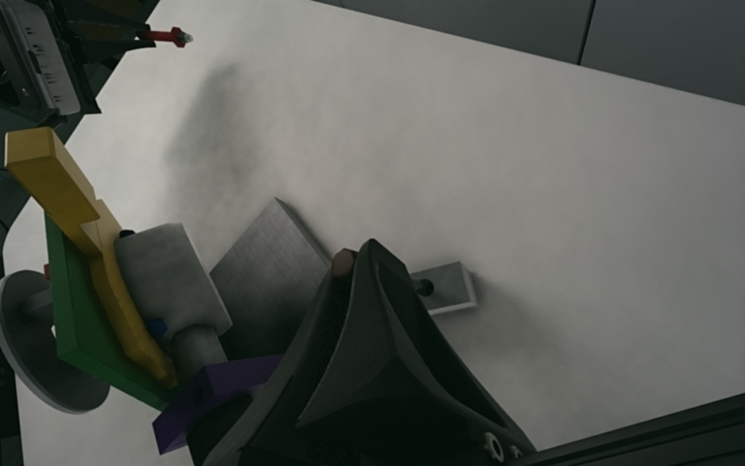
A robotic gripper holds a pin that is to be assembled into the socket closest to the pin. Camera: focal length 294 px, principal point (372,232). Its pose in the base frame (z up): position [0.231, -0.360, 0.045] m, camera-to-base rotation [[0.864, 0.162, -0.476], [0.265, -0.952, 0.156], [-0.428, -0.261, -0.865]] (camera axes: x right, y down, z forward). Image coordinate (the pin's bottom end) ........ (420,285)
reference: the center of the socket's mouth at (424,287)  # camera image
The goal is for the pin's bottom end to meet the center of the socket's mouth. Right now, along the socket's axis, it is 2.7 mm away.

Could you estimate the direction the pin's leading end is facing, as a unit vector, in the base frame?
[0.21, 0.02, -0.98]

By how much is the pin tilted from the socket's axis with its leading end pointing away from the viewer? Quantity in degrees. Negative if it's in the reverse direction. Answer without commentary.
-12

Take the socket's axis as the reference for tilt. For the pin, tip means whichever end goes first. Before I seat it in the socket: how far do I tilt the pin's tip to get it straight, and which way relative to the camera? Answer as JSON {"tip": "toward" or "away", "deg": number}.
{"tip": "away", "deg": 12}

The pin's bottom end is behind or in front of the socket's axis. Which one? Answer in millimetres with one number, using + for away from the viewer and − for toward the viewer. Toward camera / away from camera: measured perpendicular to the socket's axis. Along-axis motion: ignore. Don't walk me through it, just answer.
1.6

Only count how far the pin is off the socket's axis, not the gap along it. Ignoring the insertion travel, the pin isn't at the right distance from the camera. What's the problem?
It's too far from the camera.

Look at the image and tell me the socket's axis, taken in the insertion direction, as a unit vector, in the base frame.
[0.00, 0.00, -1.00]

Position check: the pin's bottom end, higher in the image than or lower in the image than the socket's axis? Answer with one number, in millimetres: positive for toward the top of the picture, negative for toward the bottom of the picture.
0.2

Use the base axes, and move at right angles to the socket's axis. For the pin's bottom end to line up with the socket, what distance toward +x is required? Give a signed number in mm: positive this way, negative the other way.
1.6
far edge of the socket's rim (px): (416,284)
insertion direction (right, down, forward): [0.43, 0.26, 0.87]
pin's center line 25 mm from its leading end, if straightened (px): (404,279)
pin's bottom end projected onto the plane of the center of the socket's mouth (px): (422,286)
